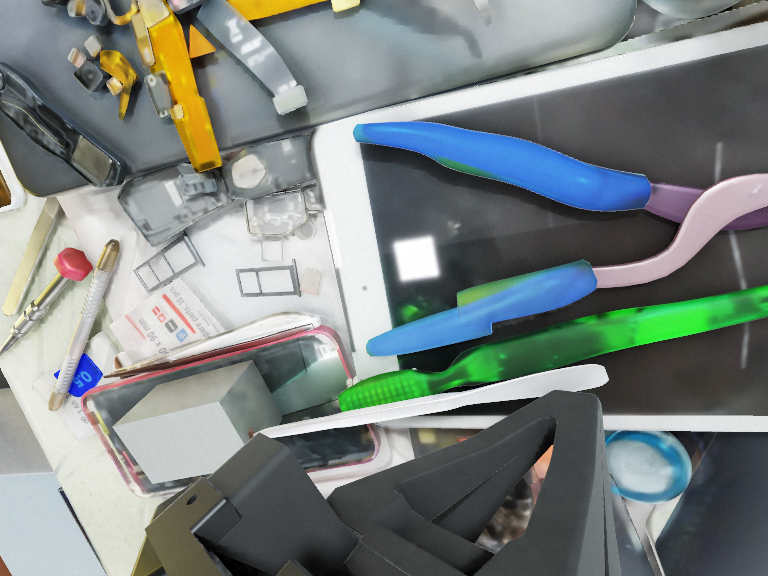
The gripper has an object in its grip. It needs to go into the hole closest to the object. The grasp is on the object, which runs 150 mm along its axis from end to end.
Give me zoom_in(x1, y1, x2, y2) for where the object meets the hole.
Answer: zoom_in(230, 390, 330, 490)
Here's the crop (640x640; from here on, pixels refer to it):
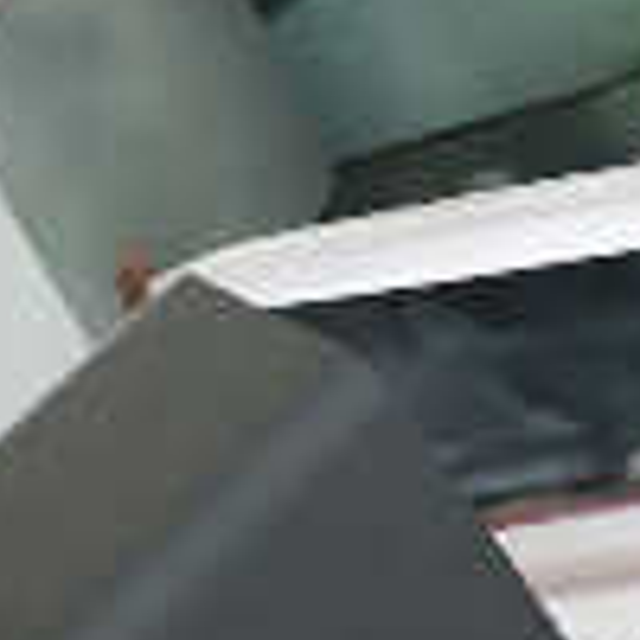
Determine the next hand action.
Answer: Tilt the object's rear end 11 degrees away from the viewer, pivoting on its leading end. Shift the object 3 mm away from the viewer. Then push it straight in.
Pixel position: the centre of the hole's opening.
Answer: (148,299)
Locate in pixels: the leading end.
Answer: (149,293)
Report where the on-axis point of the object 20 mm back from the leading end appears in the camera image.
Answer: (355,256)
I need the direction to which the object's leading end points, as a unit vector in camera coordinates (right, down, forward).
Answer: [-0.84, 0.28, 0.46]
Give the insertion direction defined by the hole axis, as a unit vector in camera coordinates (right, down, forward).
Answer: [-0.92, 0.27, 0.29]
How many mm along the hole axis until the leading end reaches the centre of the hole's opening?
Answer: 2 mm
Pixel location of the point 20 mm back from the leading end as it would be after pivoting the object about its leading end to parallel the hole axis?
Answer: (388,244)
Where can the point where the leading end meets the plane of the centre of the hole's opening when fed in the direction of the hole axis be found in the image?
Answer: (124,298)
